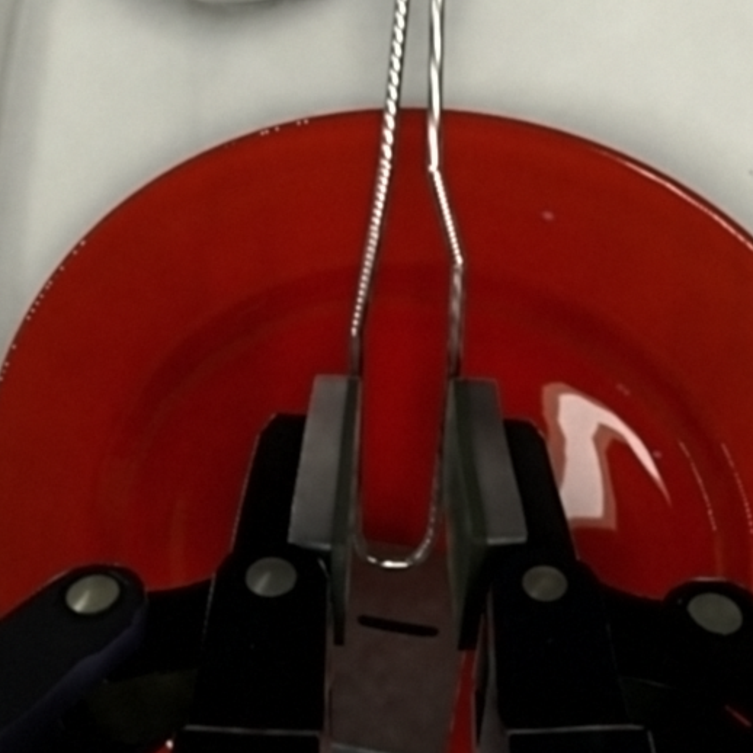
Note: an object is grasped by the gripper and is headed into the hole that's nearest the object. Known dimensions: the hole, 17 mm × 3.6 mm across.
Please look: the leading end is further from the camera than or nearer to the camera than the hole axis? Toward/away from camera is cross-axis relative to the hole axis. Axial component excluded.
Nearer
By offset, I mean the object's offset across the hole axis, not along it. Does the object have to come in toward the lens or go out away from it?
out
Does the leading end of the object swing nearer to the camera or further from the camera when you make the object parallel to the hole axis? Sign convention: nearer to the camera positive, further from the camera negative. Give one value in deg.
-1
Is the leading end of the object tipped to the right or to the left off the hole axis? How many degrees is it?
0°
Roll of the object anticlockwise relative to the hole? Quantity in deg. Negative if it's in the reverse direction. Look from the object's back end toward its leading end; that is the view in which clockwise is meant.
10
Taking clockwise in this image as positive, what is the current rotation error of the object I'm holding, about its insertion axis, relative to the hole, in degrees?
-10°
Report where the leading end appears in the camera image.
(390, 567)
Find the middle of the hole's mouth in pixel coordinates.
(397, 626)
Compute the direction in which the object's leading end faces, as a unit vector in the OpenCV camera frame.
[-0.07, 0.96, 0.26]
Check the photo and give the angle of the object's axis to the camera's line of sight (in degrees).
51°
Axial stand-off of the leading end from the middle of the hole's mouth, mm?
23.1 mm
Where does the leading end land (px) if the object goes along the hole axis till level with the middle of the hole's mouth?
(384, 654)
